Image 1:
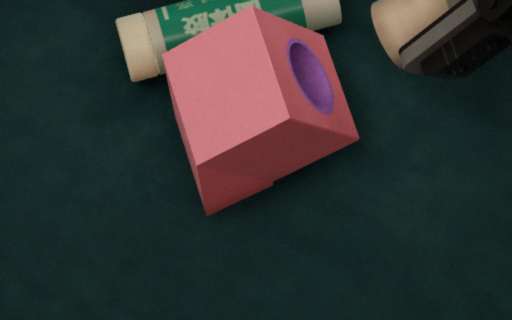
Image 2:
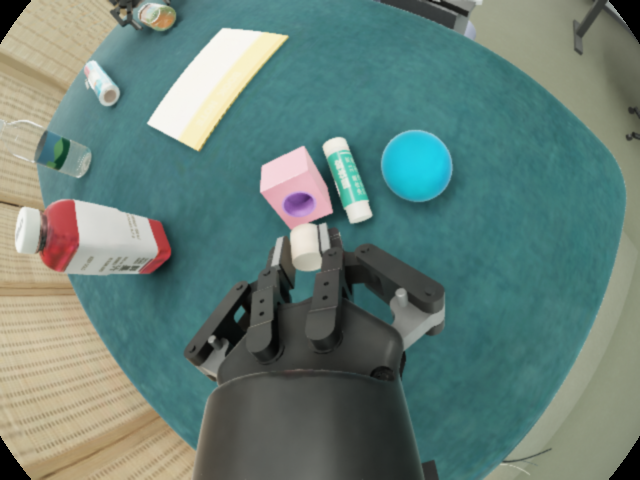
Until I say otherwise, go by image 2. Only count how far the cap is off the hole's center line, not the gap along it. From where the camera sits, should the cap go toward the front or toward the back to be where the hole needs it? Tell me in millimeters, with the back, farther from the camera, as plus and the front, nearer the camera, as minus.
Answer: -3.6 mm
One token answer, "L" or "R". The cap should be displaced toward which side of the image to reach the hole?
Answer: L
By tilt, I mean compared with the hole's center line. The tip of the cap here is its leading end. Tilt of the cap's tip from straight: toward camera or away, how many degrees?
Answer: Toward, 2°
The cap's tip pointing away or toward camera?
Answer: toward
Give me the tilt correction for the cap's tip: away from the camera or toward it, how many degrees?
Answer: Away from the camera, 2°
